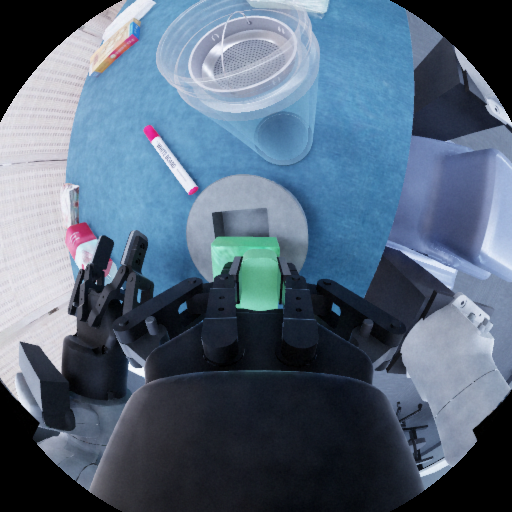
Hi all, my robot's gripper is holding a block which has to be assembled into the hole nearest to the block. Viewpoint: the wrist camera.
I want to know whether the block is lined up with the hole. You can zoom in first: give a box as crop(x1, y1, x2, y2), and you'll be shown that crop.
crop(160, 180, 350, 370)
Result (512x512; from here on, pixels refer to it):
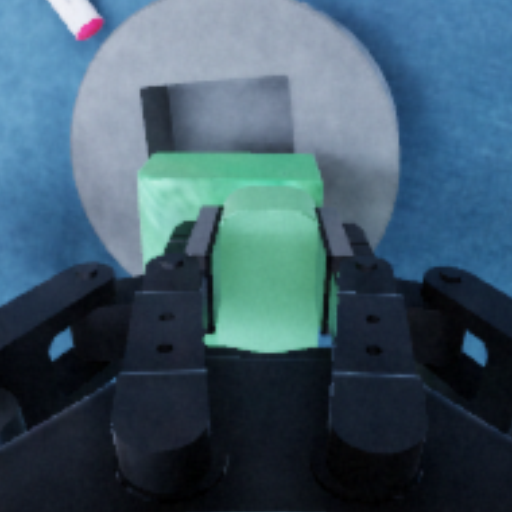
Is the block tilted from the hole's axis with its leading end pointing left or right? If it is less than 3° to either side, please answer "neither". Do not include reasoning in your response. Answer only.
Left
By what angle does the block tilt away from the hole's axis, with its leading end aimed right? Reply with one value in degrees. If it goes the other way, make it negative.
-13
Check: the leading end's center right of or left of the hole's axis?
Right
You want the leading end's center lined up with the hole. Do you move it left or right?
Left
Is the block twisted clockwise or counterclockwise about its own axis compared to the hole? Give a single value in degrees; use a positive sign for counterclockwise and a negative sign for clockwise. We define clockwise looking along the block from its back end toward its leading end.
-6
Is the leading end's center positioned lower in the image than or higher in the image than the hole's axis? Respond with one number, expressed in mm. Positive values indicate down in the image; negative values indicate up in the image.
24
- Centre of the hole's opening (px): [219, 163]
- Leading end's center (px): [233, 234]
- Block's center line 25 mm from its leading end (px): [229, 261]
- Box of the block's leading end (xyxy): [152, 152, 314, 308]
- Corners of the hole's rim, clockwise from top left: [139, 87], [288, 74], [301, 242], [160, 241]
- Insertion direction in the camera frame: [0.24, -0.30, 0.92]
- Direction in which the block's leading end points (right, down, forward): [0.02, -0.31, 0.95]
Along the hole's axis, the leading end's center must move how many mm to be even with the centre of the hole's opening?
Hard to tell from this far: probably 0 to 22 mm. A closer look would help.
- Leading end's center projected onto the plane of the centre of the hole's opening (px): [242, 223]
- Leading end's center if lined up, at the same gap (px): [209, 171]
